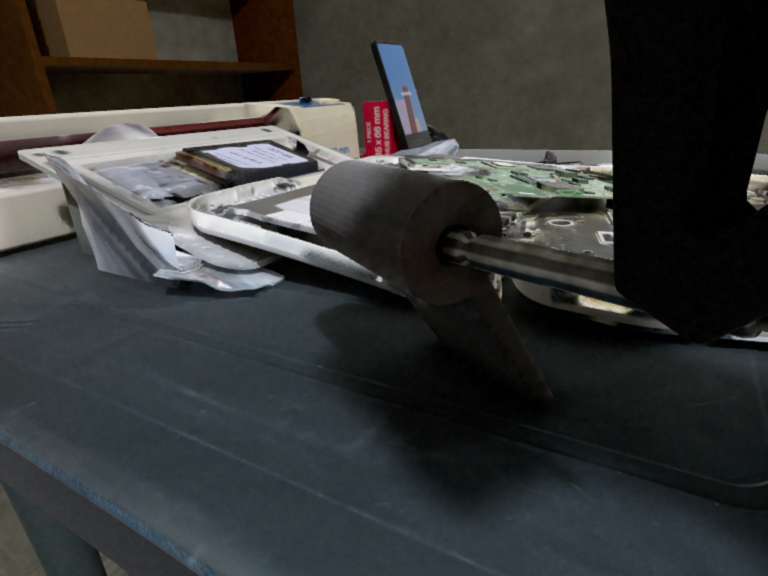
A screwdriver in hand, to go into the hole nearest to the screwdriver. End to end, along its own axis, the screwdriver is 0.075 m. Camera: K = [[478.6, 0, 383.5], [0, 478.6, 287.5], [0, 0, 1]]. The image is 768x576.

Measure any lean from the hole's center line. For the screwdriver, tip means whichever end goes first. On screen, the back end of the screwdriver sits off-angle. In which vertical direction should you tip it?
Down
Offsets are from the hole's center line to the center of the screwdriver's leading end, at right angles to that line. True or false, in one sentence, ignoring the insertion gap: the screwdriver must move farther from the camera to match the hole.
True, it must move farther from the camera.
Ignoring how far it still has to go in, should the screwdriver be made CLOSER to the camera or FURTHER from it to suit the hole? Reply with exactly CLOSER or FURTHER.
FURTHER
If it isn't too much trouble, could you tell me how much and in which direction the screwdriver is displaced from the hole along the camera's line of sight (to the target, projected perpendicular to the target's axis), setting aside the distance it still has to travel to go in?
0.7 mm toward the camera
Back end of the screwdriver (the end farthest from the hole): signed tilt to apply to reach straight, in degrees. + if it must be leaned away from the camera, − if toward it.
-2°
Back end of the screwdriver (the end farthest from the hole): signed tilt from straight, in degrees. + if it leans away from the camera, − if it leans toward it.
2°
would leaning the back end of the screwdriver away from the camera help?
no
